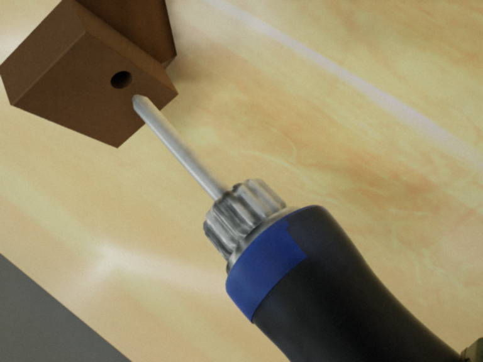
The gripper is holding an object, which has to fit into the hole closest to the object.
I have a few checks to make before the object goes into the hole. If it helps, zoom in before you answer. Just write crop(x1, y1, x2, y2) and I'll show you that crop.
crop(40, 0, 210, 170)
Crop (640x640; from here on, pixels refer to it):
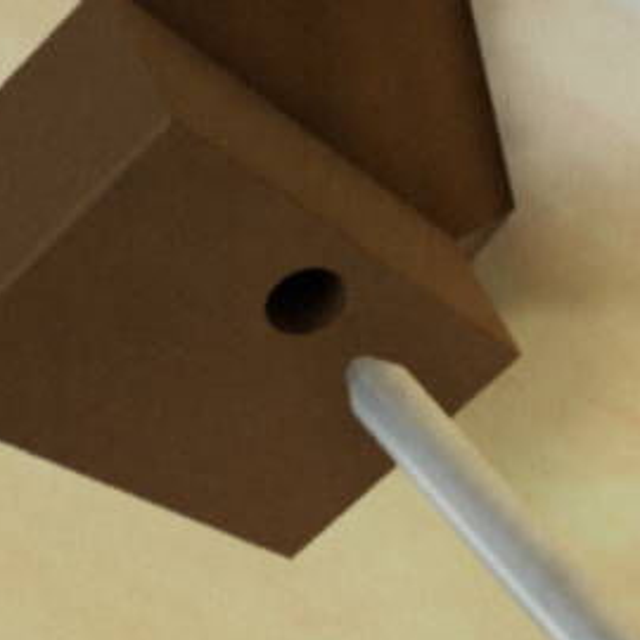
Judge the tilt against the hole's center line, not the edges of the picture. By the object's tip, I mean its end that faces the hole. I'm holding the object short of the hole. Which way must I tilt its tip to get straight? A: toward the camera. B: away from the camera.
A
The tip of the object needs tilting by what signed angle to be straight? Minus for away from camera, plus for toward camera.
+2°
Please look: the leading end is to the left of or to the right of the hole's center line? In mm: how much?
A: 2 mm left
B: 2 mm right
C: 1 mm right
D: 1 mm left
B
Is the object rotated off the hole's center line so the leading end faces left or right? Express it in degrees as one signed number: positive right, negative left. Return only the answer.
-9
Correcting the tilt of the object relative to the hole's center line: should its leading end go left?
No
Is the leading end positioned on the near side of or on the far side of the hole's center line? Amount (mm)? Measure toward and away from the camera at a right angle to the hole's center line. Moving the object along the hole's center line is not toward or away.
Near side, 4 mm
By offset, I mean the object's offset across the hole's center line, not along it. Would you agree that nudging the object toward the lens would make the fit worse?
Yes
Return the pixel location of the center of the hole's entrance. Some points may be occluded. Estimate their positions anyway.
(307, 302)
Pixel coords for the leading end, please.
(360, 368)
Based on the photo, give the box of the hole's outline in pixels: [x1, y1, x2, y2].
[264, 268, 348, 335]
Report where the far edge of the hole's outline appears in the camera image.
(321, 329)
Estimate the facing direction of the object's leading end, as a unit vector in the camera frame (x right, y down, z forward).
[-0.60, -0.67, 0.44]
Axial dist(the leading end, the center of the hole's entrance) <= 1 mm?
No
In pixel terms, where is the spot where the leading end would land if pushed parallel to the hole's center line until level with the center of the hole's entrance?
(308, 267)
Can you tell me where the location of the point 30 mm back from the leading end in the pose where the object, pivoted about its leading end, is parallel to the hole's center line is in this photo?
(483, 604)
